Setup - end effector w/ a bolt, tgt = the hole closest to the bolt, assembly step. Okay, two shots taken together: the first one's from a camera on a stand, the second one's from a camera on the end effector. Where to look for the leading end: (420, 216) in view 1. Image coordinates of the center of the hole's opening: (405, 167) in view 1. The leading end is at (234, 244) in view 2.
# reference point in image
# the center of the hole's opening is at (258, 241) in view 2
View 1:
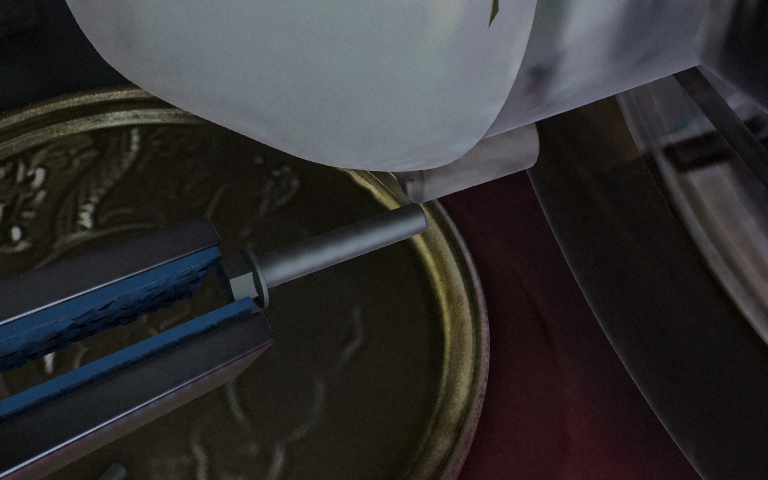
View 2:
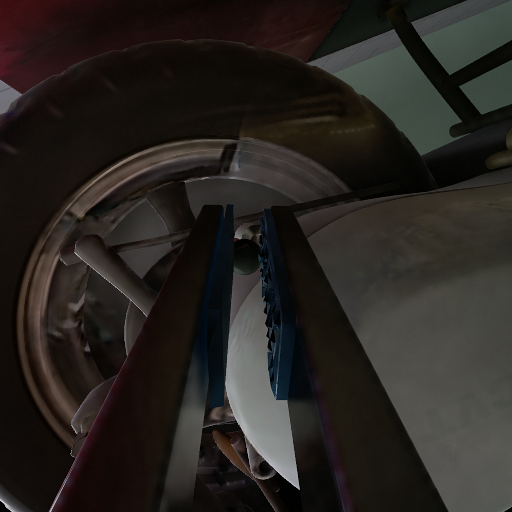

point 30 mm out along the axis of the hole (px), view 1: (261, 214)
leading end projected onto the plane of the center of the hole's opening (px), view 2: (234, 244)
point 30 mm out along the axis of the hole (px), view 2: (272, 248)
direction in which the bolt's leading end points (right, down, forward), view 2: [-0.16, -0.16, 0.97]
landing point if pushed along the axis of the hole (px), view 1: (429, 213)
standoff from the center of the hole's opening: 1.9 mm

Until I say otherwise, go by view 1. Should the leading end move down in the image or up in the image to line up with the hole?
up

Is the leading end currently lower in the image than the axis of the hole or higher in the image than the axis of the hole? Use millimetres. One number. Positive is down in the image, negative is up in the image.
9.9

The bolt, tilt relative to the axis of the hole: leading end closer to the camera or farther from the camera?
farther

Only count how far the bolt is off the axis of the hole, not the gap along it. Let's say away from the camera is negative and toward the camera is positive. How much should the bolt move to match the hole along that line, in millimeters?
-4.0 mm

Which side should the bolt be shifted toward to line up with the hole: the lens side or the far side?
the far side
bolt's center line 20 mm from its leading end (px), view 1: (325, 250)
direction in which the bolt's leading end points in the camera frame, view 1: [0.88, -0.31, 0.36]
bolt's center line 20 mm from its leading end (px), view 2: (239, 250)
